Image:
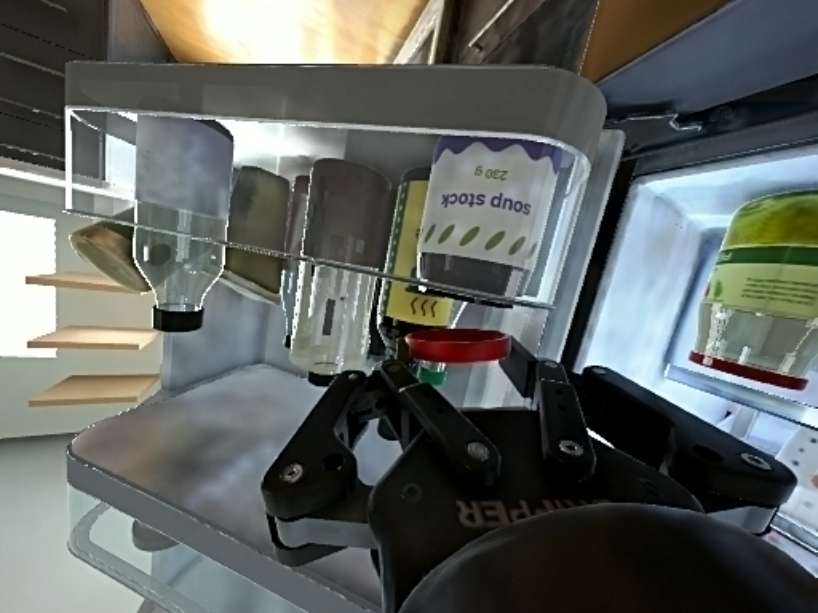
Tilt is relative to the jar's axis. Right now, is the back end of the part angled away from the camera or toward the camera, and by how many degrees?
Toward the camera, 4 degrees
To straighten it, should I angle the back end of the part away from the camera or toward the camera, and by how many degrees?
Away from the camera, 4 degrees
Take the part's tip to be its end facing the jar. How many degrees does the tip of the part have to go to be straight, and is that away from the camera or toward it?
4°, toward the camera
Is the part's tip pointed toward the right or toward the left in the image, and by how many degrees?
Toward the left, 15°
